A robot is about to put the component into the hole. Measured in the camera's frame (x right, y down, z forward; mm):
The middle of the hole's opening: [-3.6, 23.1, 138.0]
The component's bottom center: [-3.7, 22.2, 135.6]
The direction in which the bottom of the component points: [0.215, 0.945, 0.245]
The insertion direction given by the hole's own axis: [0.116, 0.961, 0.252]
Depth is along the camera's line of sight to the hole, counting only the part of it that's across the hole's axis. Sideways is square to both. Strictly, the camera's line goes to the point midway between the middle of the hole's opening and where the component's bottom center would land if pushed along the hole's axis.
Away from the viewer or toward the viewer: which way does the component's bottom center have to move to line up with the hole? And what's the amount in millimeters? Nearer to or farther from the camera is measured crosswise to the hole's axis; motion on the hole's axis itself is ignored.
Away, 2.0 mm

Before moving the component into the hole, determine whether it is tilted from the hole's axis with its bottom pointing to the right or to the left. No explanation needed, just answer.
Right

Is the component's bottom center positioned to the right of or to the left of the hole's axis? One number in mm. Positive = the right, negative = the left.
-0.1

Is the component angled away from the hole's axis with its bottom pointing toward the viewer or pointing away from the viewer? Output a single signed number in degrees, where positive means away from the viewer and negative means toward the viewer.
-0.6
